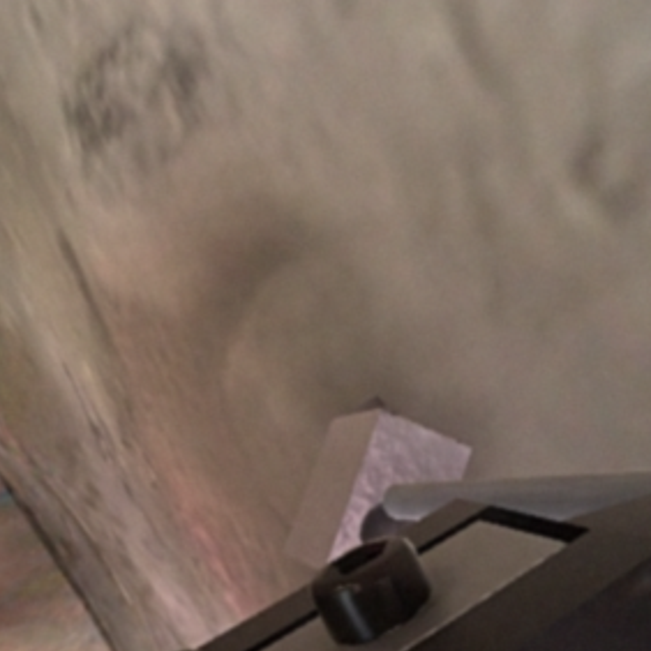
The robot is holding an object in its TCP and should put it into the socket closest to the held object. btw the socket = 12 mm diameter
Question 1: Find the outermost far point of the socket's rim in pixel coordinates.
[417, 537]

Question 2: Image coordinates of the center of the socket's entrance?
[389, 532]

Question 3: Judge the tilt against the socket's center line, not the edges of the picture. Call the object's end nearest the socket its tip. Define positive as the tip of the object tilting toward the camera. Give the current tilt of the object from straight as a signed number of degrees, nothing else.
6.1

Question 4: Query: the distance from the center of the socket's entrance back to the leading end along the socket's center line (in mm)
15.1

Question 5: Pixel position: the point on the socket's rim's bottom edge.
[383, 563]

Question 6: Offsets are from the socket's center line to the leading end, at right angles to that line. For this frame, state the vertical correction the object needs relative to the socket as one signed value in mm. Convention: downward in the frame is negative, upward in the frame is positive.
-5.8 mm

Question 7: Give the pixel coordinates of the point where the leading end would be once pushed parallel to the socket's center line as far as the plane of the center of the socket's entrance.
[366, 497]

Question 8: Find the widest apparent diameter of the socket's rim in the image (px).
63

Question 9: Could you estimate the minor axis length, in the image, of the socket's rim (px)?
57

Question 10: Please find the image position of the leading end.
[394, 501]

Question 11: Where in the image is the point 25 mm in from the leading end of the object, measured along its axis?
[478, 500]

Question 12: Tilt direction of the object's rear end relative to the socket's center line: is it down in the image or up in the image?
Up

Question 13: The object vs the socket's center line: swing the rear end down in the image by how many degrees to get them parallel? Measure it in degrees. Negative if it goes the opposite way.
3.7

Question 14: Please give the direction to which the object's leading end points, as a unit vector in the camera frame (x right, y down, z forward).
[-0.54, 0.09, 0.84]

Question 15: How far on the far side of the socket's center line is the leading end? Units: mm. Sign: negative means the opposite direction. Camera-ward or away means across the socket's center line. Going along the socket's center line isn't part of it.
-5.9

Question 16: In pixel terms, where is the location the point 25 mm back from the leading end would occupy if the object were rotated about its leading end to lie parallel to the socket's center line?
[460, 508]

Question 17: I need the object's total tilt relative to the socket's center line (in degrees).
7.1
